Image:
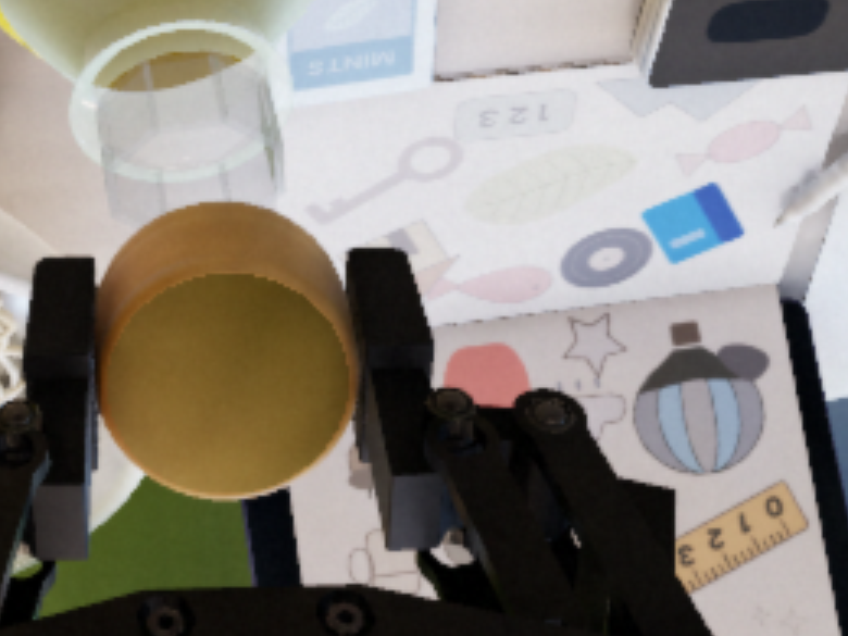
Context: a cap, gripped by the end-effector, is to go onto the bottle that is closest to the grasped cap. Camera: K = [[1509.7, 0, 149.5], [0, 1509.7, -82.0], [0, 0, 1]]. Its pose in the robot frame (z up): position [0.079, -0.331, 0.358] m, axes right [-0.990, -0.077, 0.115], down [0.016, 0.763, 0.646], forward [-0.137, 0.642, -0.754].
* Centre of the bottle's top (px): (196, 182)
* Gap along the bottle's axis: 21 mm

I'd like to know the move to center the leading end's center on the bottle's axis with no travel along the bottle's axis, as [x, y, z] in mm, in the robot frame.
[0.1, -0.3, 0.0]

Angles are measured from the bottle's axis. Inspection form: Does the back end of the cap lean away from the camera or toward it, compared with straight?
The back end leans 29° toward the camera.

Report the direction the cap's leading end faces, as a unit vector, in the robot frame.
[-0.13, 0.47, -0.87]

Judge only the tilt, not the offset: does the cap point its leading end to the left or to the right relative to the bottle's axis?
Right

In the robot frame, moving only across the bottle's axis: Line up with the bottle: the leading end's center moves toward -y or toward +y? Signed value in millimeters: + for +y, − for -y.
0

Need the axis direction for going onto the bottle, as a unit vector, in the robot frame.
[0.00, 0.00, -1.00]
